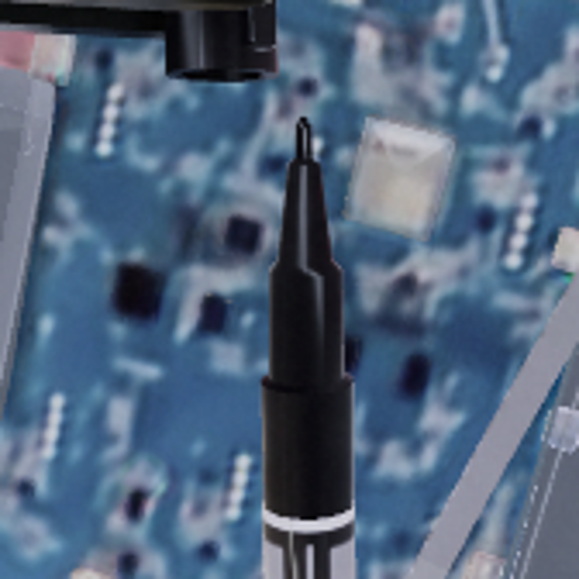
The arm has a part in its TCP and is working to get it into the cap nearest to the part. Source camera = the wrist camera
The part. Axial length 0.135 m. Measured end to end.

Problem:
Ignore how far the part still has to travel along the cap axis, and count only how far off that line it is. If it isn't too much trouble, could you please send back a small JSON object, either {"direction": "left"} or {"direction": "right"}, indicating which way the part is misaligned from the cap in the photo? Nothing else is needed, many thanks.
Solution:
{"direction": "right"}
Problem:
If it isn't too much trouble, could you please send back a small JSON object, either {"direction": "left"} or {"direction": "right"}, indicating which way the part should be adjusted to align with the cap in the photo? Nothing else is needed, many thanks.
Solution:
{"direction": "left"}
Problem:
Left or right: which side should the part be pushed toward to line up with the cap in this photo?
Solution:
left
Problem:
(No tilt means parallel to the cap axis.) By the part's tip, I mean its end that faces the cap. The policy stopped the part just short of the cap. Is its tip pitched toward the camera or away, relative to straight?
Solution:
Its tip is pitched toward the camera.
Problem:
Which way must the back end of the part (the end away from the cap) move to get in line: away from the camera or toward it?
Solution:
Toward it
